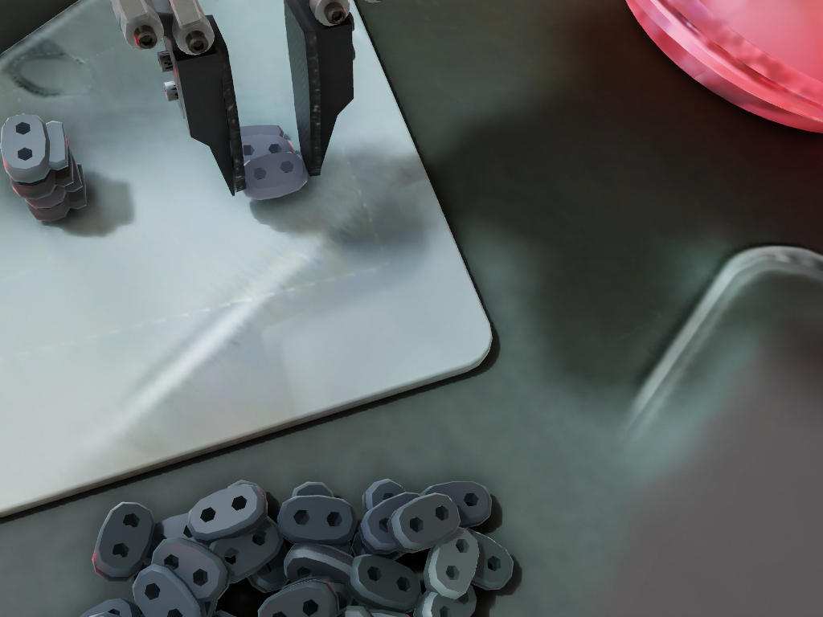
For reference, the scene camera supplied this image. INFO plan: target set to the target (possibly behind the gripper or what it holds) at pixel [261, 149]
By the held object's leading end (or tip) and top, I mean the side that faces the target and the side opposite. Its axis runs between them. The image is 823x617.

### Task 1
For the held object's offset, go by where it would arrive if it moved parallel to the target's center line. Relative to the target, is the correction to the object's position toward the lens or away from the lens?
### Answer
Away from the lens

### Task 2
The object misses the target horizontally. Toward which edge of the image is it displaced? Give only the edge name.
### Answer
right

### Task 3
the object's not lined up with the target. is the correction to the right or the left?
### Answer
to the left

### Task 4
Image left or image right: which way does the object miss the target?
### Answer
Image right

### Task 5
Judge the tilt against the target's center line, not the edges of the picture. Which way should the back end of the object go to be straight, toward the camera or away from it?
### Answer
Away from the camera, by 3°.
